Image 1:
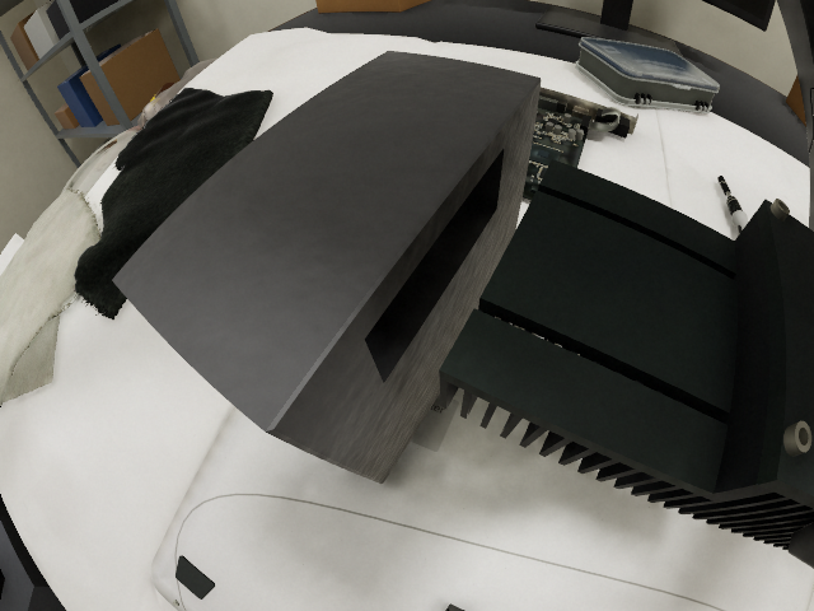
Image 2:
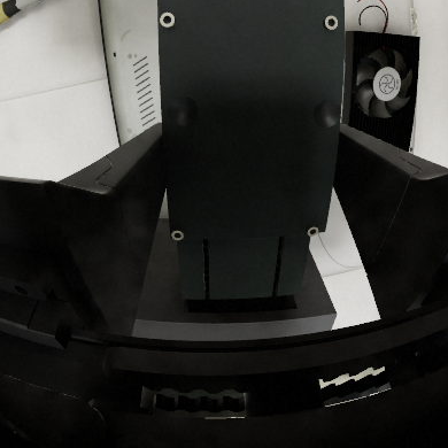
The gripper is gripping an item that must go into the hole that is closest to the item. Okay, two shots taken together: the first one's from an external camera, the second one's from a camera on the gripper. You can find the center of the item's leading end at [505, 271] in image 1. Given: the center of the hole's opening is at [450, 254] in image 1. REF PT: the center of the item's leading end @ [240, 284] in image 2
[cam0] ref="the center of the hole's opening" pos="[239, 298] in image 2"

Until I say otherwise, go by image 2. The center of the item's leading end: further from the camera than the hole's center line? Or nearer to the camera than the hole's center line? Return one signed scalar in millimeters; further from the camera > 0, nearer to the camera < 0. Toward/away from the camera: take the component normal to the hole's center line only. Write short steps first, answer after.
Image 2: leading end at [240, 284], hole at [239, 298]
Image 1: leading end at [505, 271], hole at [450, 254]
Let g be the gap along the axis, d the offset away from image 2's camera, and s the offset to the right in image 2
s ≈ -0.3 mm
In image 2 it looks 7.2 mm out along the axis: 0.68 g + 0.73 d = 7.2
In image 1 it looks 11.6 mm out along the axis: 0.96 g + 0.21 d - 0.19 s = 11.6
Solving: g = 12.4 mm, d = -1.7 mm
Answer: -1.7
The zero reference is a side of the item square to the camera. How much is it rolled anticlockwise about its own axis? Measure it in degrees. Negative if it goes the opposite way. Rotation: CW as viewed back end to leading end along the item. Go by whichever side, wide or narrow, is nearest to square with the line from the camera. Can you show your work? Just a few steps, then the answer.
Across its leading end, its midline runs from [183, 284] to [295, 280]
Square to the camera, that would run from [184, 280] to [296, 284]
So it's rolled about 6° anticlockwise
Answer: 6
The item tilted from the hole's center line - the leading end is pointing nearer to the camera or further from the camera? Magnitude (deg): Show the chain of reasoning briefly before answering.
Leading end at [240, 284]
50 mm back along its center line: [244, 200]
If it were straight, that would be at [245, 200]
The difference has a component of 0.6 px nearer to the camera
At about 1.14 px/mm, that's 0.6 / 1.14 = 0.5 mm
Its back end leans asin(0.5 / 50) = 1° that way, so its leading end points further from the camera
Answer: 1° further
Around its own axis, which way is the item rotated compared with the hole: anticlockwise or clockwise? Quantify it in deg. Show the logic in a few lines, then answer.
Across its leading end, its midline runs from [183, 284] to [295, 280]
Matched to the hole, that would run from [183, 284] to [295, 280]
So it's rolled about 0°
Answer: 0°
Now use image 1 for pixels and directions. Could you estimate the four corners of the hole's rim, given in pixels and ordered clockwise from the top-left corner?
[504, 147], [496, 209], [383, 383], [364, 339]
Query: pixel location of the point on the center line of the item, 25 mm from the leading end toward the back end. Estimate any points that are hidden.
[617, 320]
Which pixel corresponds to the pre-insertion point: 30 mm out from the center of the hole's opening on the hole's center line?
[581, 312]
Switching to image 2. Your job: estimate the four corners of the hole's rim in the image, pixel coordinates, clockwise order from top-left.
[186, 284], [289, 281], [297, 308], [183, 312]
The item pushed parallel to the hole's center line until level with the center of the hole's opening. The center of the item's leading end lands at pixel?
[239, 300]
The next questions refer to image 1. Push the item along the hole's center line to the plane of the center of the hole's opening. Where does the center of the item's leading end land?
[451, 248]
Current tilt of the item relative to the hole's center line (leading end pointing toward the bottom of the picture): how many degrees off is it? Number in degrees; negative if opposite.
1
